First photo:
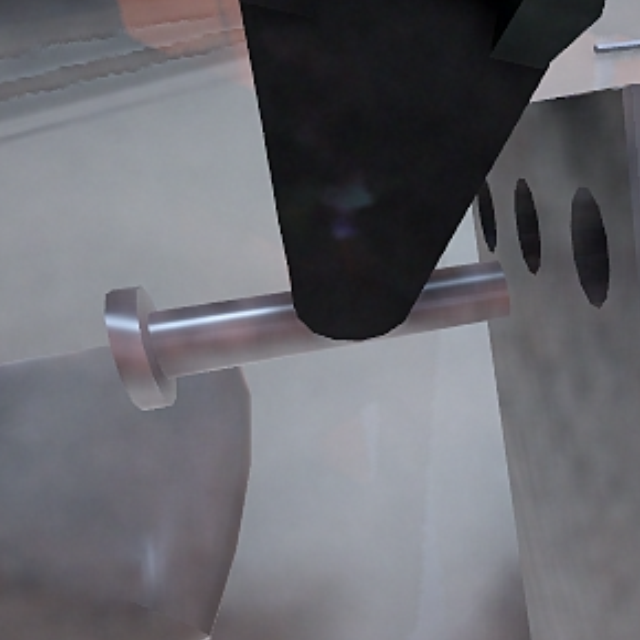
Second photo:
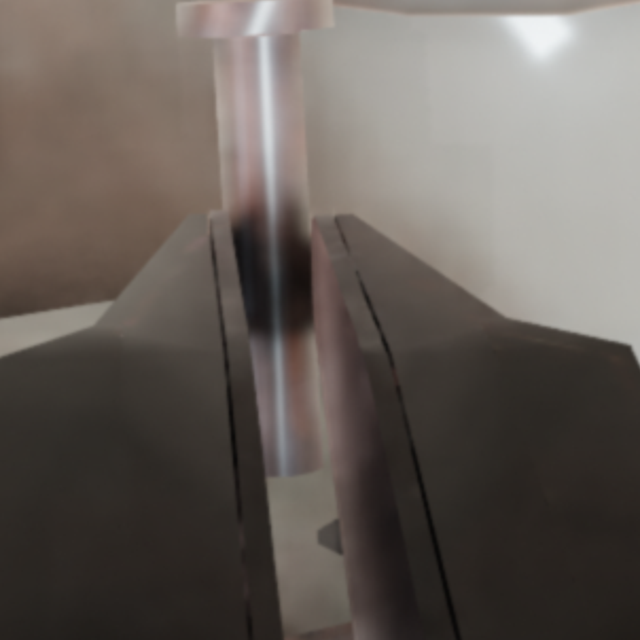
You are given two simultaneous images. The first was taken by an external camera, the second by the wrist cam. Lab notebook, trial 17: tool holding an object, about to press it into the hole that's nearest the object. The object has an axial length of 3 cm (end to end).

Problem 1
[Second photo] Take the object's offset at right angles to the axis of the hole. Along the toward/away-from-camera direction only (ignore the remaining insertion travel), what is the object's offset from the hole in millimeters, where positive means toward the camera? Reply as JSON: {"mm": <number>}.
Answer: {"mm": -1.8}

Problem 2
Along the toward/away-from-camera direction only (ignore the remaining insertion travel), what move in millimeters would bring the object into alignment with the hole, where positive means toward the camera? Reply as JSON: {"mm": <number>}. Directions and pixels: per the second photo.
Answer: {"mm": 1.8}

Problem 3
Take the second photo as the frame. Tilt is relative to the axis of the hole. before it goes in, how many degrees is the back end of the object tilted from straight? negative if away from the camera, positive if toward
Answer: -3°

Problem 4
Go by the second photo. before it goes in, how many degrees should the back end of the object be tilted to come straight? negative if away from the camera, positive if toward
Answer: +3°
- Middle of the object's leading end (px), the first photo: (502, 288)
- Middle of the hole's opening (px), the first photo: (527, 226)
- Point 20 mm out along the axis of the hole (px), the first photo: (307, 247)
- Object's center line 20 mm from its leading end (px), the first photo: (267, 327)
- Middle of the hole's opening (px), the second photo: (393, 534)
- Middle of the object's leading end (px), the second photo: (281, 466)
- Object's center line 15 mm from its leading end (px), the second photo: (267, 236)
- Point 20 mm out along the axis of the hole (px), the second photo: (381, 226)
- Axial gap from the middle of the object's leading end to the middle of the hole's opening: 4.2 mm
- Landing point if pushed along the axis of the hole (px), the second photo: (284, 528)
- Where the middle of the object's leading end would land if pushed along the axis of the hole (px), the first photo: (546, 283)

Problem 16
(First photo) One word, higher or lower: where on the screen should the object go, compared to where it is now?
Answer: higher

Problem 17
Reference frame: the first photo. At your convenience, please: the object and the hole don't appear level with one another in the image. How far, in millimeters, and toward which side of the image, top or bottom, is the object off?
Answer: Toward the bottom, 5.7 mm

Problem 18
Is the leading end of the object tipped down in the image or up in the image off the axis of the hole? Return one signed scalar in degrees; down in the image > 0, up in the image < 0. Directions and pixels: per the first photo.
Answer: -2

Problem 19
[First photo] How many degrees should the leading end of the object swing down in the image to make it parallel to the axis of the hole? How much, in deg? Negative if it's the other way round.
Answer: +2
